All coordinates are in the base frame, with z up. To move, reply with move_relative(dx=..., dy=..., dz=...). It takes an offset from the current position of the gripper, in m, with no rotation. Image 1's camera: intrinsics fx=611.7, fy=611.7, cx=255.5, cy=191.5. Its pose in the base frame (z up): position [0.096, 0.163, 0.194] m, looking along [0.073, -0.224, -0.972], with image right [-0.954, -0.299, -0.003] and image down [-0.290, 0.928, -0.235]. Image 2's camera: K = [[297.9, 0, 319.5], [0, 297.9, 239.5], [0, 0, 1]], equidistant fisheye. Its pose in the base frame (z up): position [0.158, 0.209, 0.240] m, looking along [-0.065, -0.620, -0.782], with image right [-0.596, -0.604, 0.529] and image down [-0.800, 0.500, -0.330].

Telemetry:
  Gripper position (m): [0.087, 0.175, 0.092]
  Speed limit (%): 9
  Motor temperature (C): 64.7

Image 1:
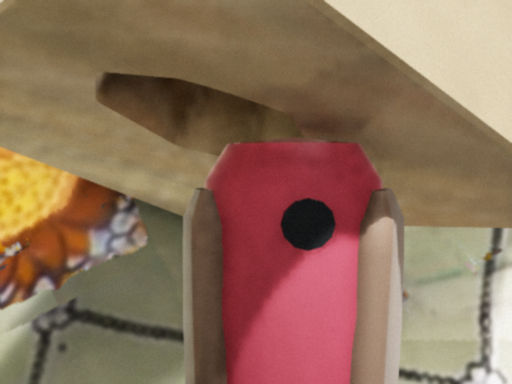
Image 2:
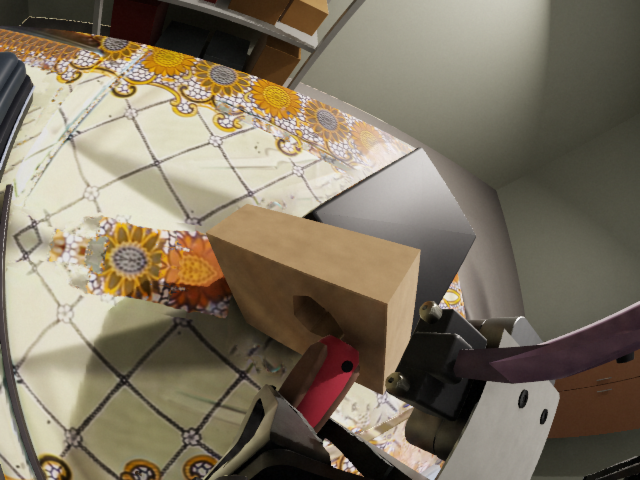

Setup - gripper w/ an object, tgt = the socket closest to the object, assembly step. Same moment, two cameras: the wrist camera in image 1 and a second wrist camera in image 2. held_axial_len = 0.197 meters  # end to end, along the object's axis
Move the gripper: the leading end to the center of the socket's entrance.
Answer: move_relative(dx=0.016, dy=-0.003, dz=-0.014)
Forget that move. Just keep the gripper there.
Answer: move_relative(dx=0.000, dy=0.000, dz=0.000)
